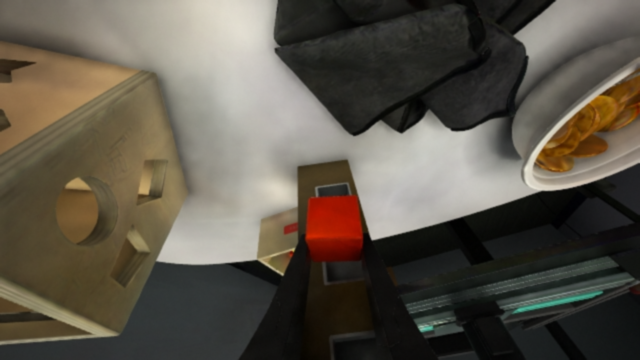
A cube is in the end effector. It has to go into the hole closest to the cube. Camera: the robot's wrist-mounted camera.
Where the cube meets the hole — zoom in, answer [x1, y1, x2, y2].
[290, 200, 400, 310]
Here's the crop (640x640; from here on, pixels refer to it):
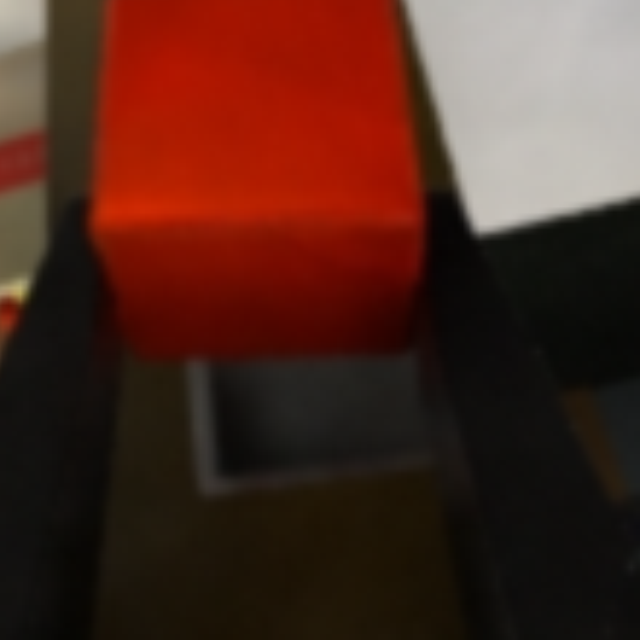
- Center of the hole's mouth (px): (318, 342)
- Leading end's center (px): (266, 235)
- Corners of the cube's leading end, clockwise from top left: (142, 131), (386, 122), (414, 358), (130, 364)
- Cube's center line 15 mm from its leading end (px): (258, 165)
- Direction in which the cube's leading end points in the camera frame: [0.11, 0.70, 0.71]
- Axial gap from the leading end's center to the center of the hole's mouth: 31 mm
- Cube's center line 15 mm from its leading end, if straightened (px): (258, 165)
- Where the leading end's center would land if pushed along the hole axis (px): (279, 348)
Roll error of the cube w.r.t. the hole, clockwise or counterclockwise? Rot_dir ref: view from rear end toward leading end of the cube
Clockwise
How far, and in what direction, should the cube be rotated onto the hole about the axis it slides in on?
6 degrees counterclockwise
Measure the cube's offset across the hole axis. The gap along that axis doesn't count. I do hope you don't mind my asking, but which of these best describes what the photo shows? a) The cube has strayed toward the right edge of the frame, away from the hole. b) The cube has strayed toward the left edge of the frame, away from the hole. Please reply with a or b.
b
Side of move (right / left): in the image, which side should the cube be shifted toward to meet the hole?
Right
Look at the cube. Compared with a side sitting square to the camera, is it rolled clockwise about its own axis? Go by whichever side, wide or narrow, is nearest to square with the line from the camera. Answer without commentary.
Yes
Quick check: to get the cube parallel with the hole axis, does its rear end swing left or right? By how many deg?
0 degrees
